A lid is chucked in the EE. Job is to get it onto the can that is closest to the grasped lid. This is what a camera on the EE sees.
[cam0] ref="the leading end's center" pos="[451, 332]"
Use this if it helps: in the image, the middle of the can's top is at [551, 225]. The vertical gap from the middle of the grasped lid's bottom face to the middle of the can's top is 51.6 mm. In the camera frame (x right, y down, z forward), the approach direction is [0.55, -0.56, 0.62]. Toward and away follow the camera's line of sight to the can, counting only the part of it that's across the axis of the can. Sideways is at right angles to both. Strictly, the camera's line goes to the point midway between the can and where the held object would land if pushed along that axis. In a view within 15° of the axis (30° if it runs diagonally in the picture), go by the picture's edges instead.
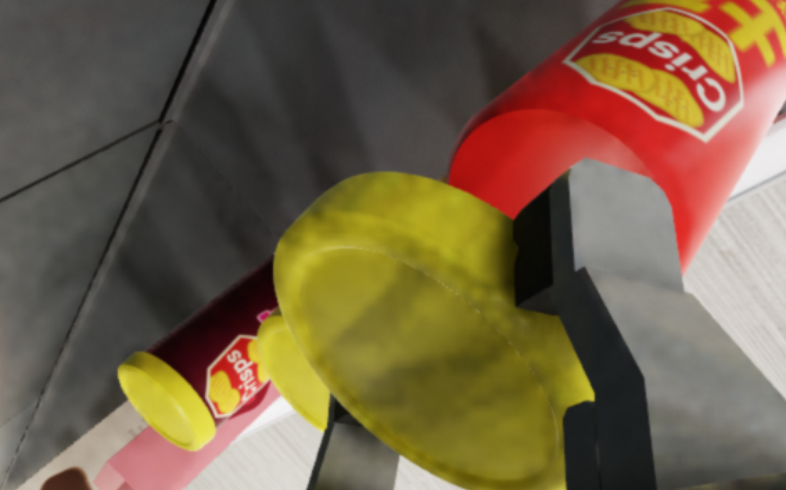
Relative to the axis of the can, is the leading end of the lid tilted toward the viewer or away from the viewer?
toward

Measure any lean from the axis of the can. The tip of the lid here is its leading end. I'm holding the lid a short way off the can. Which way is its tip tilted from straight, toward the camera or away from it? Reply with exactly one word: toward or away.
toward

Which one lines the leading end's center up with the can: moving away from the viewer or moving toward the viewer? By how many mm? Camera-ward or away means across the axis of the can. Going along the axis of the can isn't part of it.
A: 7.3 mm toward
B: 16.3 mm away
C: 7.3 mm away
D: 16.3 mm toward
C

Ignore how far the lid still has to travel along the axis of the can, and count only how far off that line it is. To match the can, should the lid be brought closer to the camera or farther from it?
Farther

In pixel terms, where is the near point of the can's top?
[626, 140]

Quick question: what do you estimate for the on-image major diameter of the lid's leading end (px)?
378 px

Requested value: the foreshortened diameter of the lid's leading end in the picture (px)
209 px

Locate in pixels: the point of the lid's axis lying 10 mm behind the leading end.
[422, 366]

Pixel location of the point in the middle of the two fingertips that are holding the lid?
[453, 290]

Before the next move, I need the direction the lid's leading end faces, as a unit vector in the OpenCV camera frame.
[0.56, -0.61, 0.55]

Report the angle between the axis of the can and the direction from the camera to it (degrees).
40.5°

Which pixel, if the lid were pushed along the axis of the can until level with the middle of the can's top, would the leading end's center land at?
[563, 205]
